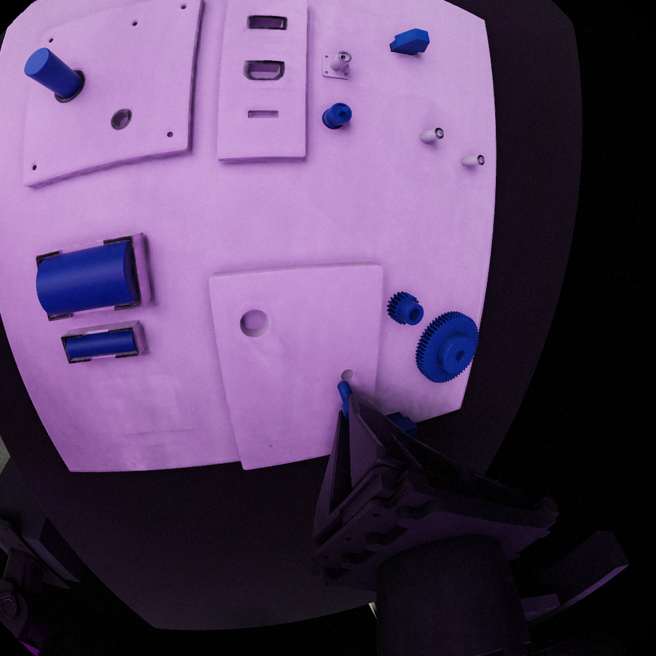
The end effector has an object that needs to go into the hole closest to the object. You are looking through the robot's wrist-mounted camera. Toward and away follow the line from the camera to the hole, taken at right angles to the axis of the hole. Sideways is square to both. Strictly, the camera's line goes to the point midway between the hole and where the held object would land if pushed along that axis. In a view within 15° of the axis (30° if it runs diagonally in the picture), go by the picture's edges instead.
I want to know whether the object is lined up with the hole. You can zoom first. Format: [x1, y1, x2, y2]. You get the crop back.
[300, 330, 400, 430]
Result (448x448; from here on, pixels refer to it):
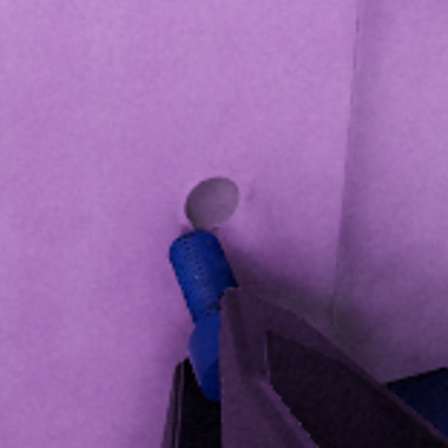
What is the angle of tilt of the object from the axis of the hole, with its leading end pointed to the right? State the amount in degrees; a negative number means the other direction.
8
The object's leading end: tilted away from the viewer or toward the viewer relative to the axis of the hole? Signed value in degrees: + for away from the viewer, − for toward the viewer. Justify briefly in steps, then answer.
Leading end at [194, 249]
10 mm back along its center line: [211, 291]
If it were straight, that would be at [217, 284]
The difference has a component of 2.6 px away from the viewer
At about 5.13 px/mm, that's 2.6 / 5.13 = 0.5 mm
Its back end leans asin(0.5 / 10) = 3° that way, so its leading end points toward the viewer
So: -3
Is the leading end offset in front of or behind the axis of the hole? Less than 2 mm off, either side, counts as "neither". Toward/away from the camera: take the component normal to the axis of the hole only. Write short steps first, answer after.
Leading end at [194, 249], hole at [213, 203]
Gap along the axis ≈ 3.4 mm
Pushed straight in, it lands at [186, 238]
Its miss has a component of 13.6 px away from the viewer
Scale that way ≈ 5.09 px/mm
Offset = 13.6 / 5.09 = 2.7 mm
So: Behind
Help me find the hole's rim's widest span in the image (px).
58 px
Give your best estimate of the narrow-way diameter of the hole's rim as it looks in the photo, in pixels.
45 px
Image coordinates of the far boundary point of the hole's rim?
[225, 221]
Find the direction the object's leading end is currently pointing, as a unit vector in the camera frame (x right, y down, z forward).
[-0.21, -0.47, 0.85]
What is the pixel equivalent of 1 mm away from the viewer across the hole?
5.1
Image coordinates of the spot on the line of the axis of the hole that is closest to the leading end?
[221, 214]
